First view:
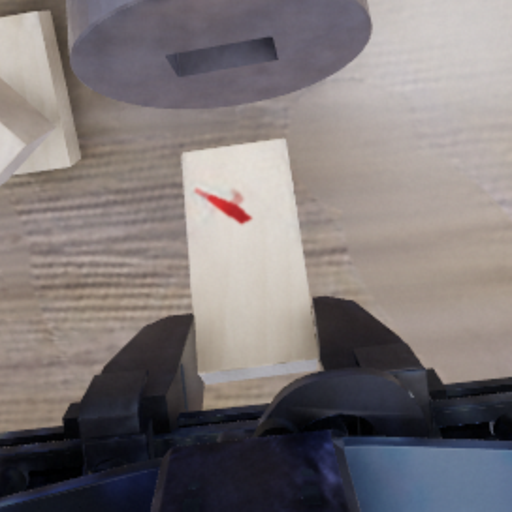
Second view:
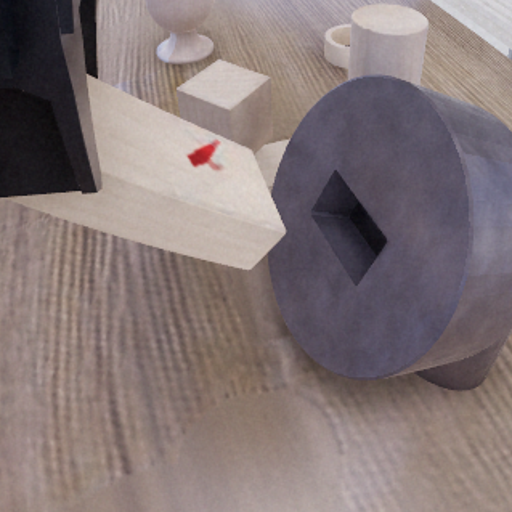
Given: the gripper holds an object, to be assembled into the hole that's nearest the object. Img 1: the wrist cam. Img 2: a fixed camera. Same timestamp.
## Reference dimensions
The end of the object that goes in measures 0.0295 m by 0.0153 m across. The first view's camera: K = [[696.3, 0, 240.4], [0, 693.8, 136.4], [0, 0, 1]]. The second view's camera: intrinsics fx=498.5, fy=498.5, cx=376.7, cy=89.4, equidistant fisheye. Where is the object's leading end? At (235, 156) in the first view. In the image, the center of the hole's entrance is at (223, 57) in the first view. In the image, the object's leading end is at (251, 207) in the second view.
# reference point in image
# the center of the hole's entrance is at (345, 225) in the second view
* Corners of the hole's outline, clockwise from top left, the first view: (164, 55), (272, 36), (278, 59), (178, 77)
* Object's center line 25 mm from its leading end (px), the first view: (245, 237)
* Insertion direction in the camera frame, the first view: [-0.12, -0.95, 0.29]
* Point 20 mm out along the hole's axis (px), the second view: (287, 220)
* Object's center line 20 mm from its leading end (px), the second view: (184, 185)
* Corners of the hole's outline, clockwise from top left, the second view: (335, 168), (388, 240), (356, 287), (309, 212)
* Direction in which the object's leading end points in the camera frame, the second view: [0.60, 0.39, 0.69]
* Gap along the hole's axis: 32.5 mm
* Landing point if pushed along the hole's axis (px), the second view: (350, 218)
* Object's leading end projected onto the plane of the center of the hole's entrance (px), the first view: (222, 53)
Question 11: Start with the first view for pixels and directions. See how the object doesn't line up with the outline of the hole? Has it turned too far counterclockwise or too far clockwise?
clockwise
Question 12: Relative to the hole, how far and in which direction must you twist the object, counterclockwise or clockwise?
Twist it 5° counterclockwise.
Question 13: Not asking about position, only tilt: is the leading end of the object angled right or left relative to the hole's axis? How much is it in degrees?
0°
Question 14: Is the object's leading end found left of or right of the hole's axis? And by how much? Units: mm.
0.2 mm left
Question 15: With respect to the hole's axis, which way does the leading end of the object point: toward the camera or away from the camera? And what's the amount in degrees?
12° away
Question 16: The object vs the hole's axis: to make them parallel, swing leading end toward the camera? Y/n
Yes
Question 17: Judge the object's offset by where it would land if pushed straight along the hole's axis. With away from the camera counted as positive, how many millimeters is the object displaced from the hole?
-3.2 mm
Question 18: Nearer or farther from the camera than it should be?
nearer
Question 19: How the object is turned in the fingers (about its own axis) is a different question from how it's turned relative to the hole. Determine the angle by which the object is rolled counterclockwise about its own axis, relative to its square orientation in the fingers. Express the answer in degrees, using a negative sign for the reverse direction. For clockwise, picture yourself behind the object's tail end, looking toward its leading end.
1
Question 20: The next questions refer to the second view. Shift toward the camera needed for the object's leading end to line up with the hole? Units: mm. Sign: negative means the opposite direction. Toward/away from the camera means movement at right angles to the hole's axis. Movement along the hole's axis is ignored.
-2.2
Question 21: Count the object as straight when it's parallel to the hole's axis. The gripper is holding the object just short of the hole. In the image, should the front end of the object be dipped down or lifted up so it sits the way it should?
up
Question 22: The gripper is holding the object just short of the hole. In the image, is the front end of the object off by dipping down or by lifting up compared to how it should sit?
down
